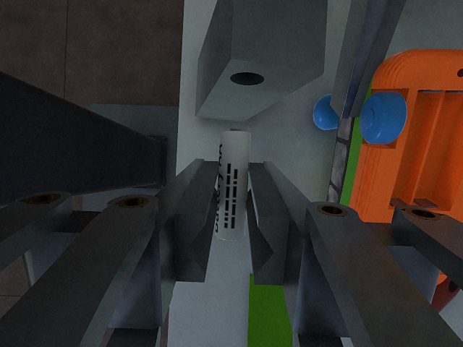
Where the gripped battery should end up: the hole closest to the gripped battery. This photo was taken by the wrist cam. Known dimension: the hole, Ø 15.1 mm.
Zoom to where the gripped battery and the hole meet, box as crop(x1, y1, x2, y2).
crop(130, 30, 380, 280)
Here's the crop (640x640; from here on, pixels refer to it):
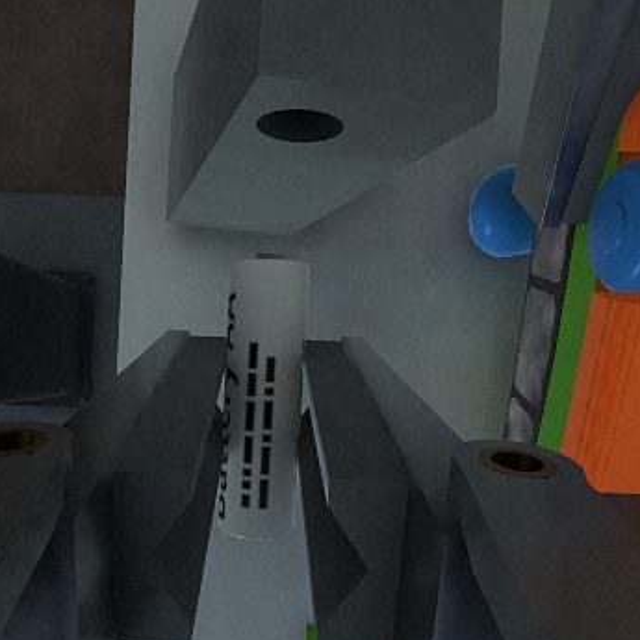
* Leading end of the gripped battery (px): [270, 254]
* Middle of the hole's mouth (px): [299, 126]
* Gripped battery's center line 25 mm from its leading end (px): [263, 393]
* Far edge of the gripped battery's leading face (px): [271, 257]
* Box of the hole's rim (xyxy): [256, 109, 343, 142]
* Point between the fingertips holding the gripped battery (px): [263, 390]
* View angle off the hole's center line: 69 degrees
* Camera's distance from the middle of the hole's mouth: 11.9 cm
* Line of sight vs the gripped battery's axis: 86 degrees
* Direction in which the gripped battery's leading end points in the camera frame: [0.05, -0.99, -0.10]
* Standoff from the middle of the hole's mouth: 22 mm
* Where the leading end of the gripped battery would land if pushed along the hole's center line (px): [277, 132]
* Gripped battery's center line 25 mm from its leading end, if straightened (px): [263, 395]

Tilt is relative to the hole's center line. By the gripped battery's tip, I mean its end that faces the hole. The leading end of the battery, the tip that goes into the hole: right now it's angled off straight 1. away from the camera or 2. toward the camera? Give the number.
2

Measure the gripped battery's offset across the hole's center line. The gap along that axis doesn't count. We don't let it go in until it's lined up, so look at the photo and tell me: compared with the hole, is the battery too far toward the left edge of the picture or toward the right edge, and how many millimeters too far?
Toward the left edge, 4 mm

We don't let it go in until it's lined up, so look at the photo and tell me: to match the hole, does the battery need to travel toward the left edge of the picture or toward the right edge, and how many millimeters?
Toward the right edge, 4 mm

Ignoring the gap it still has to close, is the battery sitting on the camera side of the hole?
No

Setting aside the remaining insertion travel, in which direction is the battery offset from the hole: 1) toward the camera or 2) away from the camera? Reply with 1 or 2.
2

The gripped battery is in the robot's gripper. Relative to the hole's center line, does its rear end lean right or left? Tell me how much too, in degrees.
0 degrees
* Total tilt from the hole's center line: 6 degrees
